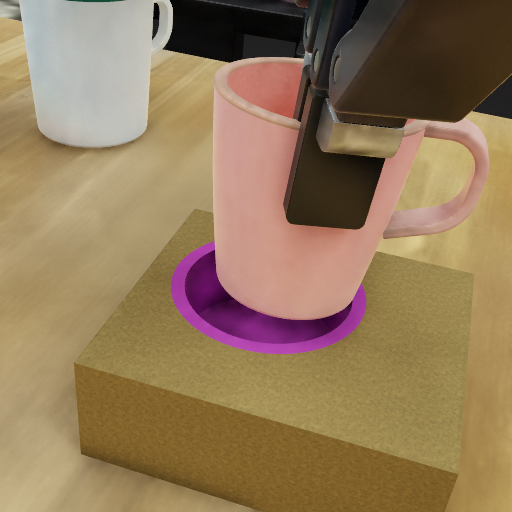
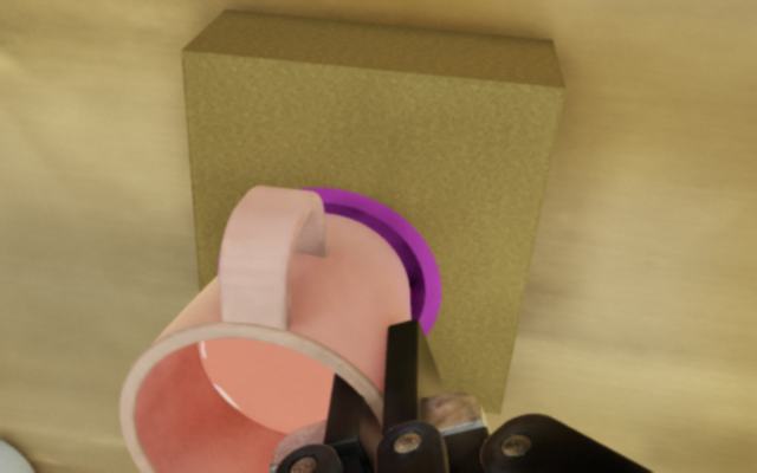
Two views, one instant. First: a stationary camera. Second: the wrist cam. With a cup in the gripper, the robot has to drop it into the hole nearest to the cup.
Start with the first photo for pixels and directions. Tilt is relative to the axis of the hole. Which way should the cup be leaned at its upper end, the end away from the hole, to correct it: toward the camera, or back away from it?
Toward the camera

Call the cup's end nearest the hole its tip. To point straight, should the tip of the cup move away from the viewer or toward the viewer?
away

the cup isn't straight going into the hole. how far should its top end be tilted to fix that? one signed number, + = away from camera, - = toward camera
-3°

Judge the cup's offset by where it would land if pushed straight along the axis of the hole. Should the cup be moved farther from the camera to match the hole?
Yes

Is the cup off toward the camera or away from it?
toward

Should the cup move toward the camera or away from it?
away

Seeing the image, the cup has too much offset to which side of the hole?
The right

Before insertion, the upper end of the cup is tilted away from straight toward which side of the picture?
Right

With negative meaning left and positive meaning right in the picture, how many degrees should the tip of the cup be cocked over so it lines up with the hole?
3°
